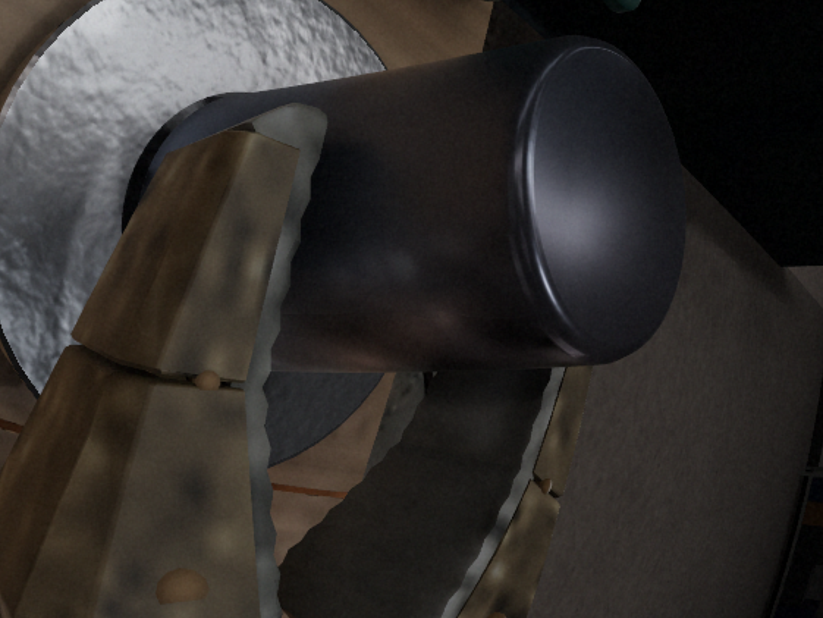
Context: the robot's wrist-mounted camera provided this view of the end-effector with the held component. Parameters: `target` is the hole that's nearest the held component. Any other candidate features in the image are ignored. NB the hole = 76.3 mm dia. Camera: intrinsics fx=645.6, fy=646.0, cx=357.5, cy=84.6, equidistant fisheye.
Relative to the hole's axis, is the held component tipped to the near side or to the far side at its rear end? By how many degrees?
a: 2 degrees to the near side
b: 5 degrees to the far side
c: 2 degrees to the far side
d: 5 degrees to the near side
d
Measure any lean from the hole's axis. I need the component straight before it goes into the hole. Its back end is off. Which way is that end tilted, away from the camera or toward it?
Toward the camera.
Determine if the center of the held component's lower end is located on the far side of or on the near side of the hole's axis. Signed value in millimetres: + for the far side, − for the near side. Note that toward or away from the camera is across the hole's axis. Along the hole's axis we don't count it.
-0.1
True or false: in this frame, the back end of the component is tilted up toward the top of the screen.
True
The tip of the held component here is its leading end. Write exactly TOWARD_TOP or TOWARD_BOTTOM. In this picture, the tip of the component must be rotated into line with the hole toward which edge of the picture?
TOWARD_TOP
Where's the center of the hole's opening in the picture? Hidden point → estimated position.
(249, 227)
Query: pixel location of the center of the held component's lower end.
(270, 231)
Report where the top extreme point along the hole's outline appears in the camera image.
(266, 94)
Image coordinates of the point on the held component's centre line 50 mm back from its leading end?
(391, 222)
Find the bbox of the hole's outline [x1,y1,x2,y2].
[122, 92, 352, 360]
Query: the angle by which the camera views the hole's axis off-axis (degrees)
32 degrees
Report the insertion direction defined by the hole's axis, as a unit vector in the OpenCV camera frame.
[-0.66, 0.11, 0.74]
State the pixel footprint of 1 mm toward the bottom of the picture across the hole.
3.6
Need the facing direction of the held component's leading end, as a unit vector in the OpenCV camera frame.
[-0.60, 0.22, 0.77]
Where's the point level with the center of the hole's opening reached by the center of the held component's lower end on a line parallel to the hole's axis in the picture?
(249, 228)
